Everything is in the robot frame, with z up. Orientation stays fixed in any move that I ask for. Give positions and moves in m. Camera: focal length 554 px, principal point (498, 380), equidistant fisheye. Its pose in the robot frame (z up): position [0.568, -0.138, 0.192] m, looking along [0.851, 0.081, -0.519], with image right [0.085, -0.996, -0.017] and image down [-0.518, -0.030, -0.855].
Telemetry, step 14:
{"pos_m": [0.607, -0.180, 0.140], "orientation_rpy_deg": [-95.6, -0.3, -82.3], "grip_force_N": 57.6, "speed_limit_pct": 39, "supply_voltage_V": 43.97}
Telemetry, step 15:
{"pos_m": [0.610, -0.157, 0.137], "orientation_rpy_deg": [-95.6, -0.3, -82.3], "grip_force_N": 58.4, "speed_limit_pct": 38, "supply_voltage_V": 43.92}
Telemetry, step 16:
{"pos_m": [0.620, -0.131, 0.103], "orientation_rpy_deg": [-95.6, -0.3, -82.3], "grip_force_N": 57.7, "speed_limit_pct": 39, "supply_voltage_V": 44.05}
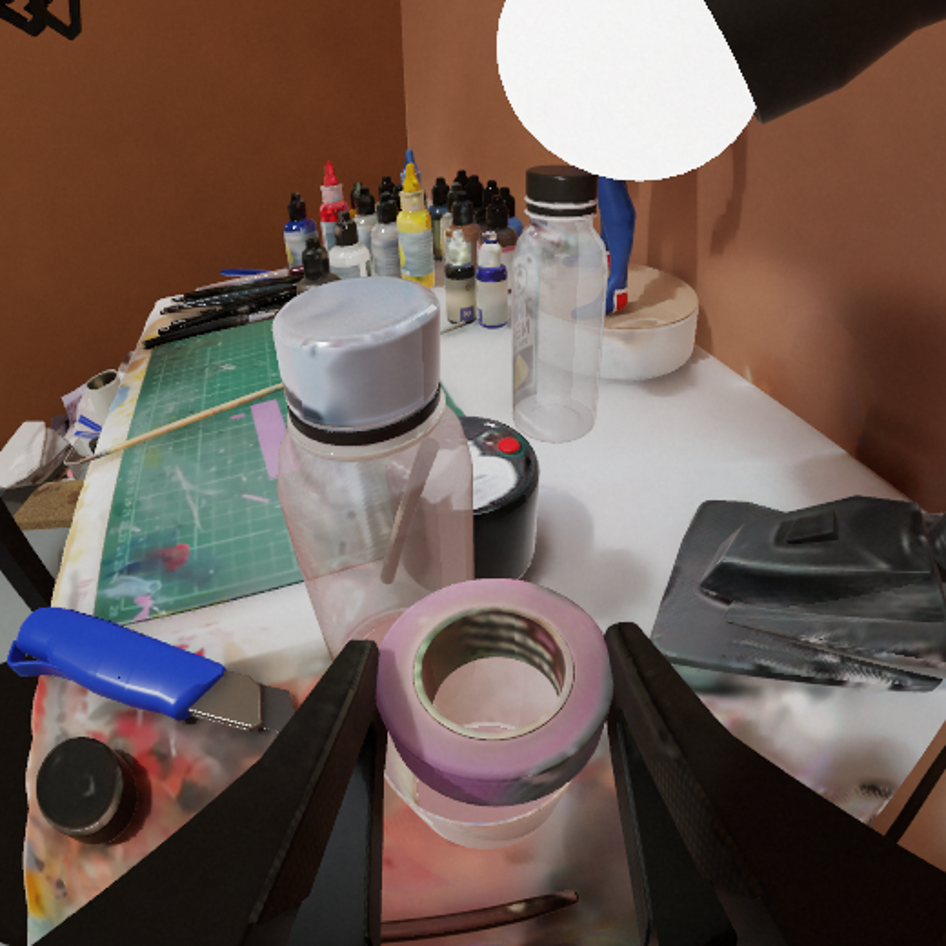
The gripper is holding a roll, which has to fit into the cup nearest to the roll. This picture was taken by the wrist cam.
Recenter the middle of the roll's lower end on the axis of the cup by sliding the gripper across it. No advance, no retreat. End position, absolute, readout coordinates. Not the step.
[0.629, -0.125, 0.103]
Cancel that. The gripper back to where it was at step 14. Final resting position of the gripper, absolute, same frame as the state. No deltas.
[0.607, -0.180, 0.140]
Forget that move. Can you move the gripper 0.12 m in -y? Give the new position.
[0.620, -0.251, 0.103]
